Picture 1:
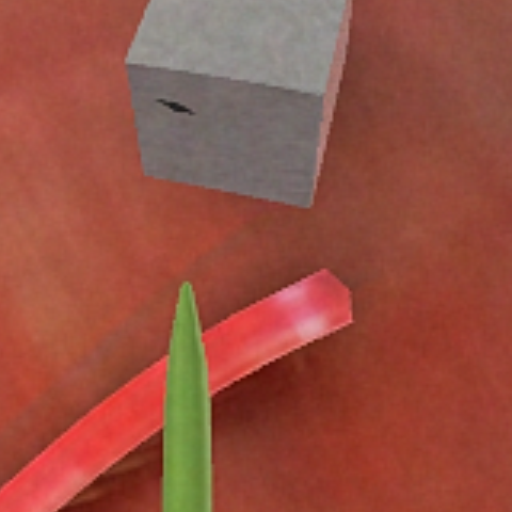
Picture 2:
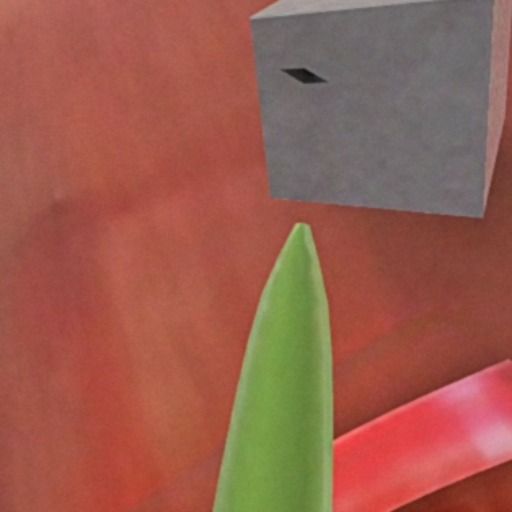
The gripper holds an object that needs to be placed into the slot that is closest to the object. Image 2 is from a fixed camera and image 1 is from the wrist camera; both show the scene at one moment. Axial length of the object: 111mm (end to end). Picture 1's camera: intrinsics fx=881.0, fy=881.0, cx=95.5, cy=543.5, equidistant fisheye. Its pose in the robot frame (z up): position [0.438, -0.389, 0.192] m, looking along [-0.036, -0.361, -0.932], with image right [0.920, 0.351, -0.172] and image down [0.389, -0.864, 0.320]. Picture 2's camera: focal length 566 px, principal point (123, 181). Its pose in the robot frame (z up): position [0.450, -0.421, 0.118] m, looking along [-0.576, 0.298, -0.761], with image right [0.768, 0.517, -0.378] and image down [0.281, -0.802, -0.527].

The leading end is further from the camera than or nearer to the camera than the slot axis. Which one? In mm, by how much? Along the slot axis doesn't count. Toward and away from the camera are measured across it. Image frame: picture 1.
further, 6.2 mm
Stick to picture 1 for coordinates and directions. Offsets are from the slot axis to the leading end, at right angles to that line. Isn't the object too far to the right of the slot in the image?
Yes
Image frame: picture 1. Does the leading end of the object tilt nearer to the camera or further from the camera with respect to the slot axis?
further
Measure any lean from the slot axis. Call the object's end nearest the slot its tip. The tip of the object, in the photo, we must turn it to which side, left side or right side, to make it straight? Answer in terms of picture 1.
right
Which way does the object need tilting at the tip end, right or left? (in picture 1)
Right
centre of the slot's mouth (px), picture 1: (176, 107)
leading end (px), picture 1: (186, 282)
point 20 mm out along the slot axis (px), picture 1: (140, 208)
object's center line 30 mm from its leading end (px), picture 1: (187, 481)
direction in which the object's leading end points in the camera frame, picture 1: [0.03, -0.98, 0.20]
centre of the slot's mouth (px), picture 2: (304, 75)
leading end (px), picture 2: (302, 222)
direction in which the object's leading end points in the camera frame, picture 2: [0.32, -0.47, 0.83]
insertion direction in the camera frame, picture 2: [0.56, -0.44, 0.71]
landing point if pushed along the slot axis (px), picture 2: (364, 131)
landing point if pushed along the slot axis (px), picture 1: (227, 148)
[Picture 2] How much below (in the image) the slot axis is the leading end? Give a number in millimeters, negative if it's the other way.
6.1
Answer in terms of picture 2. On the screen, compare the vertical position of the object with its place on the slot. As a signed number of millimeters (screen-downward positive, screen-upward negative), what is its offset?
+6.1 mm
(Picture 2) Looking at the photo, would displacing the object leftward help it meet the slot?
Yes
